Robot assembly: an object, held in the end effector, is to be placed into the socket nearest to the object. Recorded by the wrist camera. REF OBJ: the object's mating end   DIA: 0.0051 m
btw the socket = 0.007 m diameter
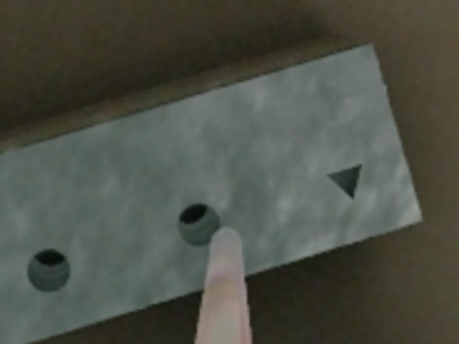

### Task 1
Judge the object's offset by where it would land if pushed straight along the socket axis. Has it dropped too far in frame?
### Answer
Yes
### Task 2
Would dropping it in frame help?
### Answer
No
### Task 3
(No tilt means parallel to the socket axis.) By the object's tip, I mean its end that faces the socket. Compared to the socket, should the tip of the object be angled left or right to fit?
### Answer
Left.
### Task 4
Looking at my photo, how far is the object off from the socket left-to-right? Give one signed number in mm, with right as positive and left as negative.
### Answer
+4 mm
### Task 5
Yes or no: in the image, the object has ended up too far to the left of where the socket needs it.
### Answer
No
